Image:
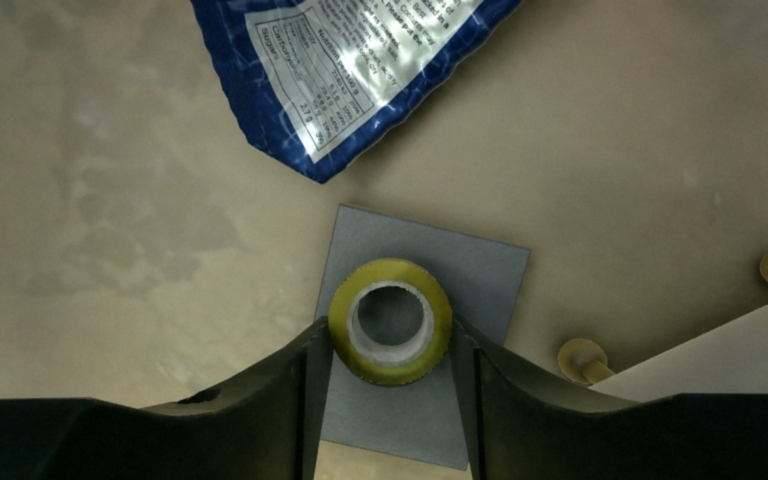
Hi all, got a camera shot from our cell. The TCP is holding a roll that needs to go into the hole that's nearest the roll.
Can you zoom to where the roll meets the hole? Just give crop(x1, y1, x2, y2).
crop(260, 170, 560, 470)
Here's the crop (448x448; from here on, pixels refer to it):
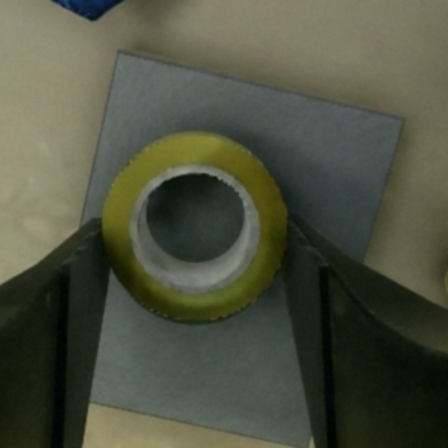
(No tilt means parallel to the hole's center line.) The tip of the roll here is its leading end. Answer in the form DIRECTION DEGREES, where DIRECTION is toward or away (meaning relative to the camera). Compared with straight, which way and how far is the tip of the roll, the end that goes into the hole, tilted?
away 6
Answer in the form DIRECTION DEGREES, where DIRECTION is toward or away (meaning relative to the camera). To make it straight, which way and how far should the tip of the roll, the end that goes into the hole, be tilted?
toward 6
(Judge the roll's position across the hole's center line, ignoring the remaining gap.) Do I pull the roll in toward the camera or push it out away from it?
Push it out away from the camera, 14 mm.
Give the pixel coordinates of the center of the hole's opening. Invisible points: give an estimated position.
[195, 246]
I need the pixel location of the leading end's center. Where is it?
[195, 213]
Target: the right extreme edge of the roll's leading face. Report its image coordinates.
[278, 209]
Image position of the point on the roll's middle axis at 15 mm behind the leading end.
[194, 227]
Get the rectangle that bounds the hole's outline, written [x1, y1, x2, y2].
[111, 163, 279, 324]
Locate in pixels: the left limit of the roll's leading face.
[112, 217]
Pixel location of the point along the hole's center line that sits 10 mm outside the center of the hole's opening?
[195, 260]
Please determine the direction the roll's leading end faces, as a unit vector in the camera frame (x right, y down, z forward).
[0.03, -0.02, 1.00]
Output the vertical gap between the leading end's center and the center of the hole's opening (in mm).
9 mm
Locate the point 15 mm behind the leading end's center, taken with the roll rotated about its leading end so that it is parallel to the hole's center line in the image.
[196, 233]
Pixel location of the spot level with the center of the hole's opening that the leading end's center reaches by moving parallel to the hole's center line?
[194, 203]
